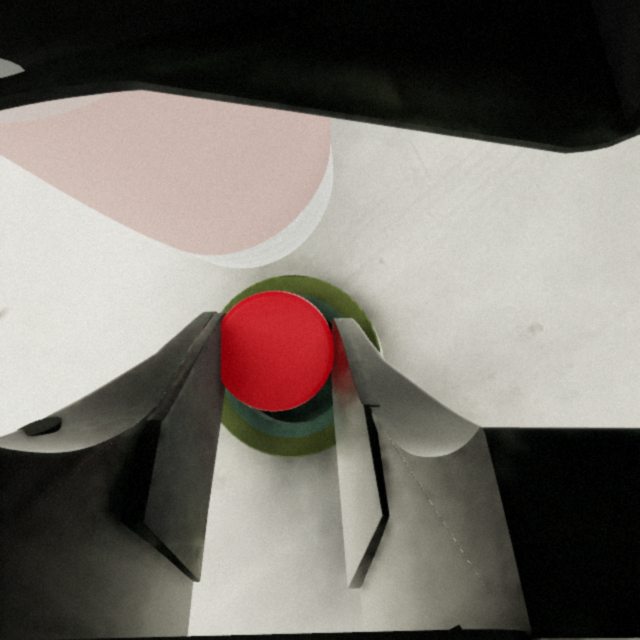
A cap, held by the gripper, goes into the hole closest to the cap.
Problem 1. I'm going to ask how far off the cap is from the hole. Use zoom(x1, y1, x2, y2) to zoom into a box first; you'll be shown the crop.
zoom(160, 270, 400, 510)
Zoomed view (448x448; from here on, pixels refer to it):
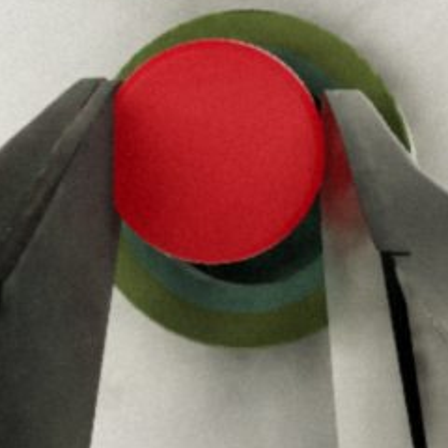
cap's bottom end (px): [216, 145]
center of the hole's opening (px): [241, 176]
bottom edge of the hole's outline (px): [241, 287]
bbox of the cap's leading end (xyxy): [108, 38, 322, 252]
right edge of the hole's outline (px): [350, 176]
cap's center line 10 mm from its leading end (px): [212, 152]
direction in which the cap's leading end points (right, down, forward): [-0.03, -0.04, 1.00]
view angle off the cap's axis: 6°

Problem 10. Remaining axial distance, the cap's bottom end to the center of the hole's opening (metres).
Can't tell exactly when looking along the axis: about 0.000 to 0.015 m. A look from the side would help.
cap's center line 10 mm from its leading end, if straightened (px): [199, 141]
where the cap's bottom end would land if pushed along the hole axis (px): [234, 150]

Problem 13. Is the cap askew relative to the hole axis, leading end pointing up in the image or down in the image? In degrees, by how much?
up, 8°

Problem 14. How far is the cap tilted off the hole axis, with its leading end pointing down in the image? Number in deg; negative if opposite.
-8

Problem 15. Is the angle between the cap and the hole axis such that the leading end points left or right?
left

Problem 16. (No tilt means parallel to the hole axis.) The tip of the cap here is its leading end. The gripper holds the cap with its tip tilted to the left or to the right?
The tip is tilted to the left.

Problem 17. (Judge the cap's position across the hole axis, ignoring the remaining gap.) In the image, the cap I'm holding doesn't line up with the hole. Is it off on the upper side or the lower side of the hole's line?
upper

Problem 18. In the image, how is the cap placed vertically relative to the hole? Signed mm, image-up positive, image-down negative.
+4 mm
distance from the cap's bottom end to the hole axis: 0.004 m
